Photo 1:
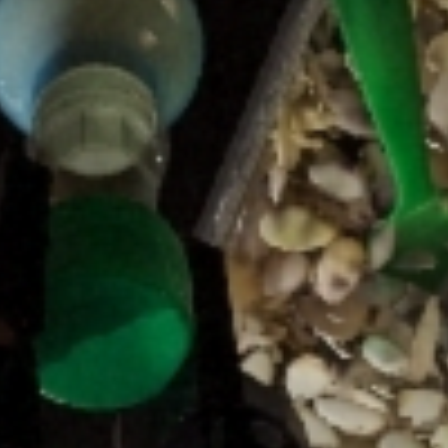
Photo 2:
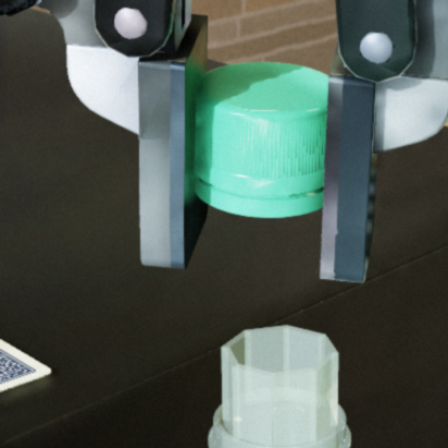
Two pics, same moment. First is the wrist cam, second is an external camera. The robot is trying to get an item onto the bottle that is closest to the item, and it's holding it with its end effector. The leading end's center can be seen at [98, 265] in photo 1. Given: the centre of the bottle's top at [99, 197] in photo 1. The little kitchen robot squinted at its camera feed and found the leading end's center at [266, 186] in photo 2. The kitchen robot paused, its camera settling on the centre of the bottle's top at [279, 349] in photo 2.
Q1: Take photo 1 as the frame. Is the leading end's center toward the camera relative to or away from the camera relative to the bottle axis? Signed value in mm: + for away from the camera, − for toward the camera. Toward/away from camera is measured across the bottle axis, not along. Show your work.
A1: Photo 1: leading end at [98, 265], bottle at [99, 197]
Photo 2: leading end at [266, 186], bottle at [279, 349]
Let g be the gap along the axis, d the offset away from photo 1's camera, and s the offset to the right in photo 1
s ≈ -0.7 mm
In photo 1 it looks 10.1 mm out along the axis: 0.47 g + 0.88 d = 10.1
In photo 2 it looks 28.0 mm out along the axis: 0.9 g - 0.4 d + 0.17 s = 28.0
Solving: g = 29.4 mm, d = -4.2 mm
Final answer: -4.2

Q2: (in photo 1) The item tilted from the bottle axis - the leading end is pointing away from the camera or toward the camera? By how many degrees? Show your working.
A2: If it were straight, the item would be seen about 31° from end-on
It's seen about 35° from end-on
Its back end leans 35 - 31 = 4° away from the camera, so its leading end points toward the camera
Final answer: toward, 4°
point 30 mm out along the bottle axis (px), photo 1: [104, 291]
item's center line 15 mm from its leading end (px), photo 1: [100, 329]
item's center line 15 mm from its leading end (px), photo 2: [268, 105]
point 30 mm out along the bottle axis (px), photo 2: [279, 190]
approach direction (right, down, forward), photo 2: [-0.03, 0.91, 0.42]
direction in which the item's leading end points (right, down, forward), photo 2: [-0.07, 0.87, 0.48]
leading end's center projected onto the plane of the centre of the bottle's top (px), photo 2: [267, 341]
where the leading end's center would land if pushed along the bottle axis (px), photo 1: [94, 175]

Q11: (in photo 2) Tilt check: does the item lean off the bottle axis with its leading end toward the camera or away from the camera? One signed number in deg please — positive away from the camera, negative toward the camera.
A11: 4

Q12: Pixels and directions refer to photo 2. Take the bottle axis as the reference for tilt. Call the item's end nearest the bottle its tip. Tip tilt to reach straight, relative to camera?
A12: 4° toward the camera.

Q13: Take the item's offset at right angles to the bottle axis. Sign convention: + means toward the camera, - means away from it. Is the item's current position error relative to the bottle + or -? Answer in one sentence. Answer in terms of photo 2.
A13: The error is -.

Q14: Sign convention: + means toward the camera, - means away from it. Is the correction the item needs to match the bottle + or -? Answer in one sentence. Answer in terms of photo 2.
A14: The correction is +.
